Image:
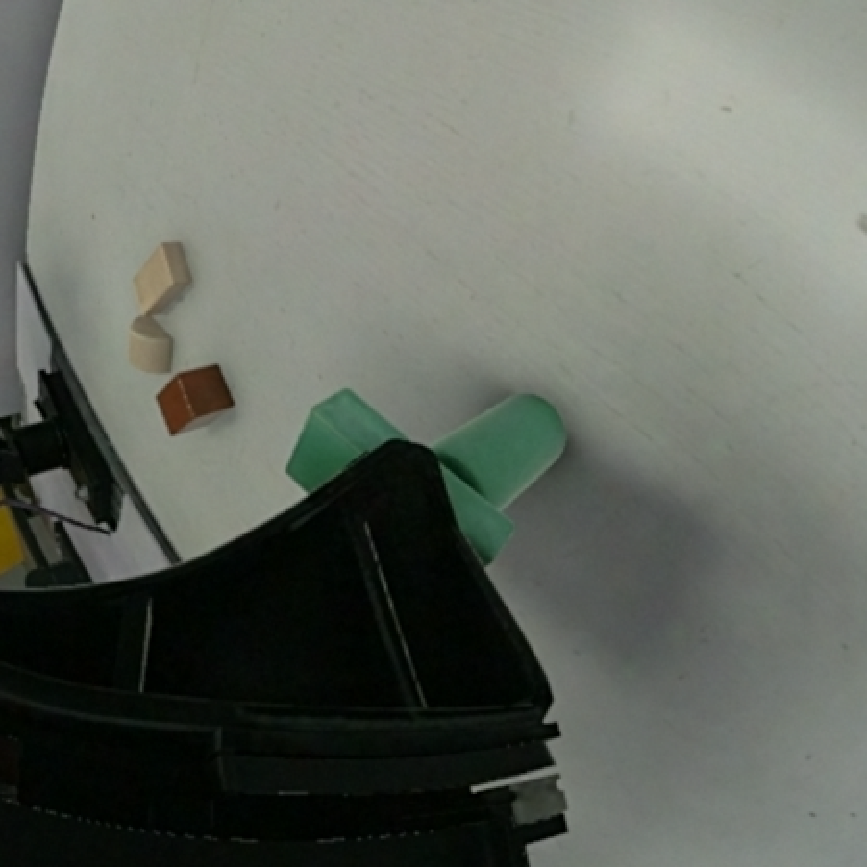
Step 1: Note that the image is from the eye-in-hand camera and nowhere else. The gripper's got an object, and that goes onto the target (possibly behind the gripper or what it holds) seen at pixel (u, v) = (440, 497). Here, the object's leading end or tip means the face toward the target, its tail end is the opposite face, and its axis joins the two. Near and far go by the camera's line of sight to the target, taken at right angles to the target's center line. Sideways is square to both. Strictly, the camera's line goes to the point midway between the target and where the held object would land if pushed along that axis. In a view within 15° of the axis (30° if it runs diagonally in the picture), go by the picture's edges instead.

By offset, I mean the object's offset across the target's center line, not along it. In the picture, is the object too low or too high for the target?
It's too high in the picture.
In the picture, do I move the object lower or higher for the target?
Move it lower in the picture.
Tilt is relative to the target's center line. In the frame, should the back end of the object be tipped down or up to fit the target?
up
